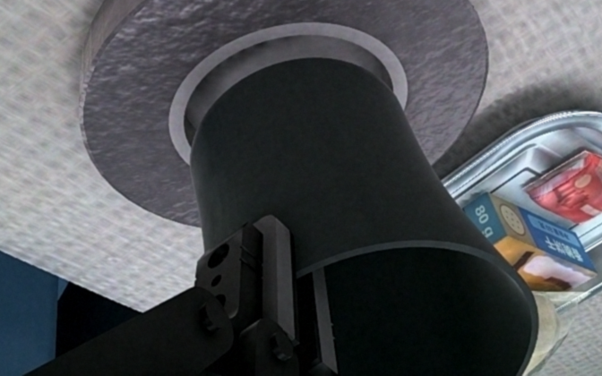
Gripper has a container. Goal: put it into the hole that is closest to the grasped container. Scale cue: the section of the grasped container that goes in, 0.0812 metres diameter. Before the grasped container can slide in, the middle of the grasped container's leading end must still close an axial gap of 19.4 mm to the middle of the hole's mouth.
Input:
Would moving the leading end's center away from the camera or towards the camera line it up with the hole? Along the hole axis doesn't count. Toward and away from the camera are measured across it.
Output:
Away
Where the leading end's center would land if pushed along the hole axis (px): (289, 113)
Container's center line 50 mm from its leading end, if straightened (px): (329, 270)
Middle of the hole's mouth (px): (290, 115)

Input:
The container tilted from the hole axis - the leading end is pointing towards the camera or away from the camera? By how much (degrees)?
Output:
Away, 13°
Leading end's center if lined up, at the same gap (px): (299, 153)
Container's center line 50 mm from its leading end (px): (335, 245)
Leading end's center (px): (299, 151)
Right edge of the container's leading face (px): (402, 120)

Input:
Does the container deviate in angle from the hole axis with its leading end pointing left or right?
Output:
Left
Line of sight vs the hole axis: 49°
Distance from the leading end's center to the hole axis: 1.2 mm
